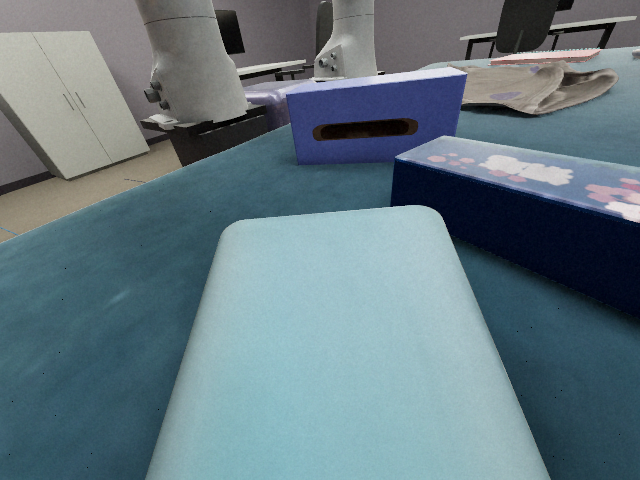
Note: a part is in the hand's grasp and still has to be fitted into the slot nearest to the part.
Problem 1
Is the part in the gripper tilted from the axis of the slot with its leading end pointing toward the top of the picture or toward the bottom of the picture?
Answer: up
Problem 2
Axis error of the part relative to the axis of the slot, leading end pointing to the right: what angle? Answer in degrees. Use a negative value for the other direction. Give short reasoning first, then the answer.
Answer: Leading end at (326, 215)
50 mm back along its center line: (333, 379)
If it were straight, that would be at (282, 356)
The difference has a component of 47.7 px to the right
At about 4.82 px/mm, that's 47.7 / 4.82 = 9.9 mm
Its back end leans asin(9.9 / 50) = 11° that way, so its leading end points to the left
Answer: -11
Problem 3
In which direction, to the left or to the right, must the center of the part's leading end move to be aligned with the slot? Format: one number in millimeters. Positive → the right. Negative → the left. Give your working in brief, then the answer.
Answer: Leading end at (326, 215), slot at (362, 129)
Gap along the axis ≈ 163.1 mm
Pushed straight in, it lands at (358, 111)
Its miss has a component of 5.9 px to the left
Scale that way ≈ 1.17 px/mm
Offset = 5.9 / 1.17 = 5.0 mm
Answer: 5.0
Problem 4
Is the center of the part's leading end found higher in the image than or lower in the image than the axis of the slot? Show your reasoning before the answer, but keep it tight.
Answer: Leading end at (326, 215), slot at (362, 129)
Gap along the axis ≈ 163.1 mm
Pushed straight in, it lands at (358, 111)
Its miss has a component of 17.7 px toward the top of the picture
Scale that way ≈ 1.26 px/mm
Offset = 17.7 / 1.26 = 14.0 mm
Answer: higher
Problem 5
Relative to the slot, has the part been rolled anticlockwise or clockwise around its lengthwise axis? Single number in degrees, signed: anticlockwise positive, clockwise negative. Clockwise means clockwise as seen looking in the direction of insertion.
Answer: -1
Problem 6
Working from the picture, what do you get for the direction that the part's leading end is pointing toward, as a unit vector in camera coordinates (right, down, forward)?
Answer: [-0.02, -0.79, 0.62]
